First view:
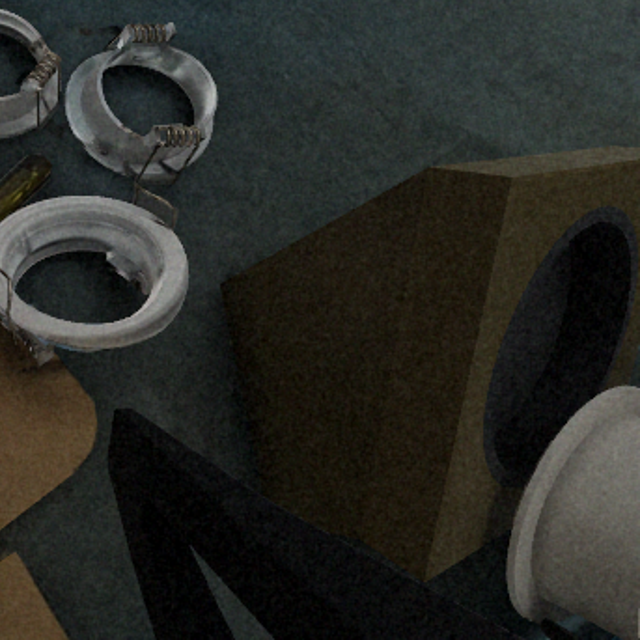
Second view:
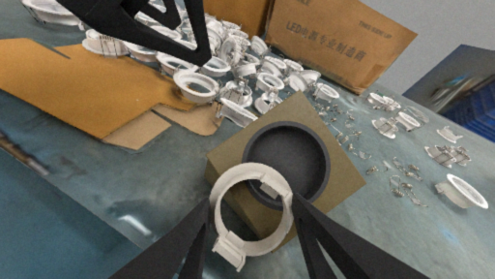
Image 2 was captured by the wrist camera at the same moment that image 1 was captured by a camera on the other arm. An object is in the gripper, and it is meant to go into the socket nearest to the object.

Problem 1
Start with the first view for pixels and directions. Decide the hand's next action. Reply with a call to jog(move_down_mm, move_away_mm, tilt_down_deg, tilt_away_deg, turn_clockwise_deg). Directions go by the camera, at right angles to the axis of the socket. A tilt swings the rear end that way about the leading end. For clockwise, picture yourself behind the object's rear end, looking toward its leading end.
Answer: jog(-32.5, -22.0, 0, 5, 0)

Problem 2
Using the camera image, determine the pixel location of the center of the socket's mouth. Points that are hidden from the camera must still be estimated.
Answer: [566, 351]

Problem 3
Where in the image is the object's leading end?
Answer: [580, 503]

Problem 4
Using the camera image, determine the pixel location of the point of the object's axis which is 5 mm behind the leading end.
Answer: [610, 517]

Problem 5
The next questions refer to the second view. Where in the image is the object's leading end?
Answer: [251, 205]

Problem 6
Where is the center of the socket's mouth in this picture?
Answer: [286, 165]

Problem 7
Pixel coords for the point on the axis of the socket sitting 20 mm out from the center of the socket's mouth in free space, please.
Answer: [294, 169]

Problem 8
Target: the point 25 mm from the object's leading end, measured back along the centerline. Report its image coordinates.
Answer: [252, 219]

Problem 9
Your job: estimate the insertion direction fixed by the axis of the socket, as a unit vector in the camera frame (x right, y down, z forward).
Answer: [-0.02, 0.05, 1.00]

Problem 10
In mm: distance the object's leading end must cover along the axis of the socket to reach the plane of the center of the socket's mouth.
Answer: 6.6 mm

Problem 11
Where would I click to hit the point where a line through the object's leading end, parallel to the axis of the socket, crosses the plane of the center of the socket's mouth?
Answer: [251, 202]

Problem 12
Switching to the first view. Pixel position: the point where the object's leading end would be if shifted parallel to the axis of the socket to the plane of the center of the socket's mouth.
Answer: [543, 485]

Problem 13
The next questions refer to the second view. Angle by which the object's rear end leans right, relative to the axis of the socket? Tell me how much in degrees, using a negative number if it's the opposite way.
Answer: -1
